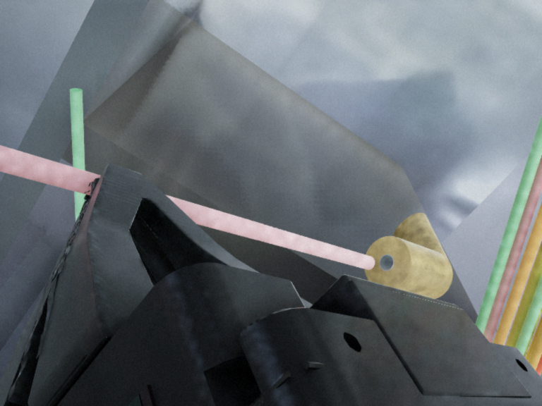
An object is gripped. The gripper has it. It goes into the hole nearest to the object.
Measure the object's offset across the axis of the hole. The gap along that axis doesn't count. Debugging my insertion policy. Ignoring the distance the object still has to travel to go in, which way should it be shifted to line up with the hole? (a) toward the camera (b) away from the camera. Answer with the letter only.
a

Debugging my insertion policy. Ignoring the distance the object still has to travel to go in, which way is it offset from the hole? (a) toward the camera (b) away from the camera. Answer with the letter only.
b

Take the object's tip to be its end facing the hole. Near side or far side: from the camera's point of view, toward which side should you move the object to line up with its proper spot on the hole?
Near side

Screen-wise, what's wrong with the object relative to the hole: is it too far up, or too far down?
It's too far down on the screen.

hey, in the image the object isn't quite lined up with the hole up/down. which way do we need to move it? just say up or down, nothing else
up
